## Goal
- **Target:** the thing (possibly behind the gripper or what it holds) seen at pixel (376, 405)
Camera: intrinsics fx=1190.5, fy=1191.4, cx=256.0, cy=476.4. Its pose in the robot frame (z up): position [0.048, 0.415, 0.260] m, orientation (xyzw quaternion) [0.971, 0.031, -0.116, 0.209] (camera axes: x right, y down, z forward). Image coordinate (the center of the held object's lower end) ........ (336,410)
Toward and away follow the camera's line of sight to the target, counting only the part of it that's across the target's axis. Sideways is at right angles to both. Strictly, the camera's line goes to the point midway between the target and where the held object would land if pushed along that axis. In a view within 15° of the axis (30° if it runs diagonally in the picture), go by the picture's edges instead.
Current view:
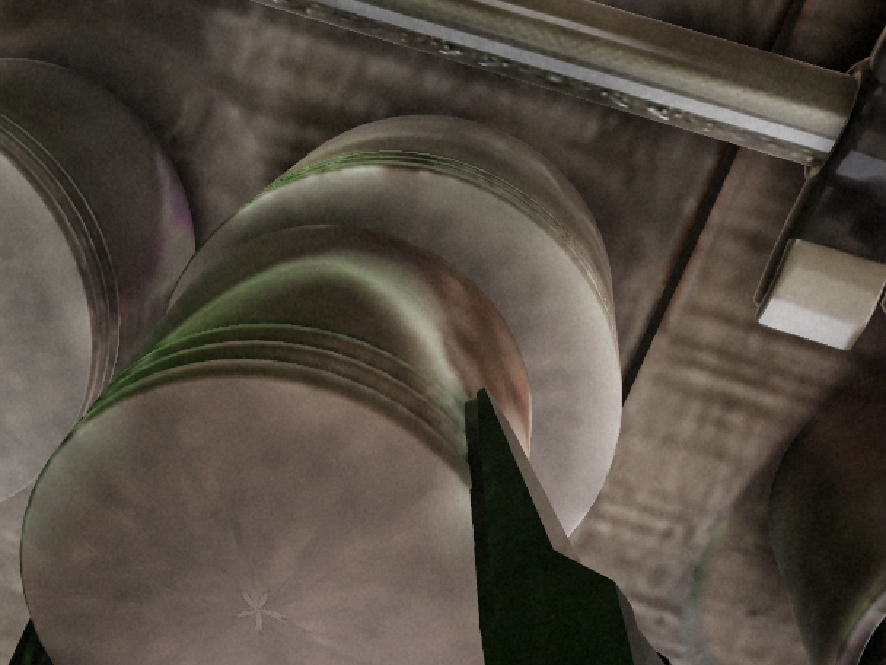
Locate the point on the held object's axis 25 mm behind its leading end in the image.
(304,491)

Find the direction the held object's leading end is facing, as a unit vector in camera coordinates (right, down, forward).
[0.22, -0.47, 0.85]

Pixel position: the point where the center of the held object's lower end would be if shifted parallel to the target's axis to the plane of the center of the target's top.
(358,366)

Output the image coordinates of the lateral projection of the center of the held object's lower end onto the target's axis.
(355,452)

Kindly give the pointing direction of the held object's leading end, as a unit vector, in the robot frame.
[-0.02, 0.08, -1.00]

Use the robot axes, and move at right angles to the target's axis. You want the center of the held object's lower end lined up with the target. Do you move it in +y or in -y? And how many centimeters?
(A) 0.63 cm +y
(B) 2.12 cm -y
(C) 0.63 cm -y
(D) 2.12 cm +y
C

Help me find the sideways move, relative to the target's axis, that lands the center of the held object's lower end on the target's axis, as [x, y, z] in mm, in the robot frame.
[3.3, -6.3, 0.0]

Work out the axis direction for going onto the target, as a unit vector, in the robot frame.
[0.00, 0.00, -1.00]

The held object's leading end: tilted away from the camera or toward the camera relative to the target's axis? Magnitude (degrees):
4° toward

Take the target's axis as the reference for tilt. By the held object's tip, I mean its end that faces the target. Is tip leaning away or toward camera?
toward

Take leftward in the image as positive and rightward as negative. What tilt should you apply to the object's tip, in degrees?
-3°

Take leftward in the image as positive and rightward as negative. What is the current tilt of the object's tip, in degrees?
3°

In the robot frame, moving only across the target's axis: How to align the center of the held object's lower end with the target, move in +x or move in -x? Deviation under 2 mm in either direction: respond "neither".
+x

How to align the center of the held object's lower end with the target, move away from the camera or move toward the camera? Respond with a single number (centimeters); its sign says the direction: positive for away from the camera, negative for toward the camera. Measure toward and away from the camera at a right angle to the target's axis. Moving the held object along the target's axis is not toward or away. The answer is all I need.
+0.48

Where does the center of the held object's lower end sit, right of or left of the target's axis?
left

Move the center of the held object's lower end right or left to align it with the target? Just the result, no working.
right
